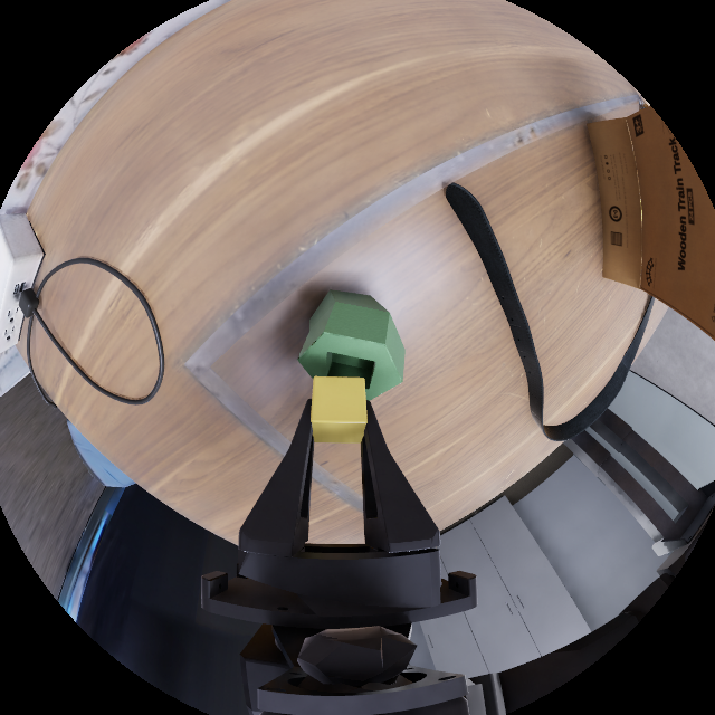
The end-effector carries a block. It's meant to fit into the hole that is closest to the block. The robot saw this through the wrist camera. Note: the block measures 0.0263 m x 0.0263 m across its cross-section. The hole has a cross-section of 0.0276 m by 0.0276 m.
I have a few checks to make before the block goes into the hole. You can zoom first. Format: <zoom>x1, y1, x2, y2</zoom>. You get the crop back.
<zoom>280, 320, 430, 470</zoom>
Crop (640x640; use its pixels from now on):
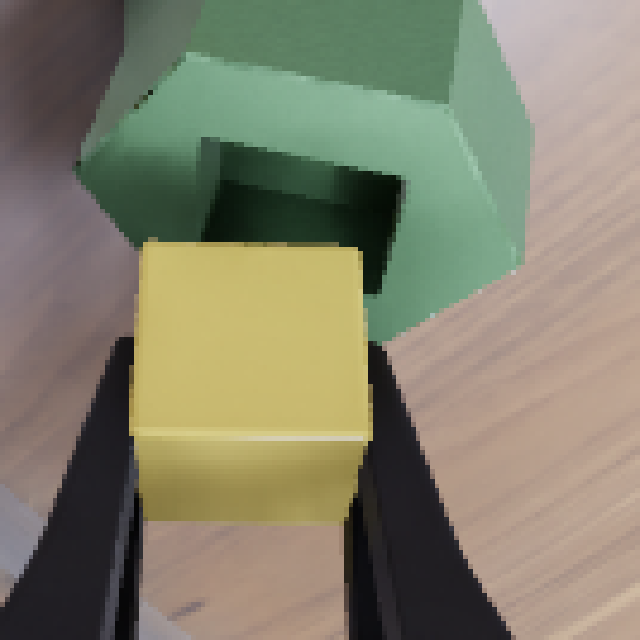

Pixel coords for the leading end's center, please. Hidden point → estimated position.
(248, 299)

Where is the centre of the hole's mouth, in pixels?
(294, 221)

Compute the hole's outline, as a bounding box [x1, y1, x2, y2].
[194, 135, 410, 297]

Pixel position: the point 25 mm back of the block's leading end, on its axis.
(247, 475)

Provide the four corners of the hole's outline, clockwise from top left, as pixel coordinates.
(198, 135), (410, 178), (378, 297), (194, 258)

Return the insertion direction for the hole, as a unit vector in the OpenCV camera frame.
[0.17, -0.74, 0.65]

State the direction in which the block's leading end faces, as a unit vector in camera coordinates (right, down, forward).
[-0.04, -0.77, 0.64]

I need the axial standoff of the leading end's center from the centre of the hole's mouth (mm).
14 mm

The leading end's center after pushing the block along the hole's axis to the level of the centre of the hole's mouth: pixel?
(270, 215)

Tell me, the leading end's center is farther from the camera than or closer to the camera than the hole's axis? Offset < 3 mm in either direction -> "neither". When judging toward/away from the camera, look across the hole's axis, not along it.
neither

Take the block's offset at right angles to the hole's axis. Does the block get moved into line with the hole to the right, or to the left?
right

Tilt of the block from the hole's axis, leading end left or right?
Left

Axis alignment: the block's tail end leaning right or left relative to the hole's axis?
Right

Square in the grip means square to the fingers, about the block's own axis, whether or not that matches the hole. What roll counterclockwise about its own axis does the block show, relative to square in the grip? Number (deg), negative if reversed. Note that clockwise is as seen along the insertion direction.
0
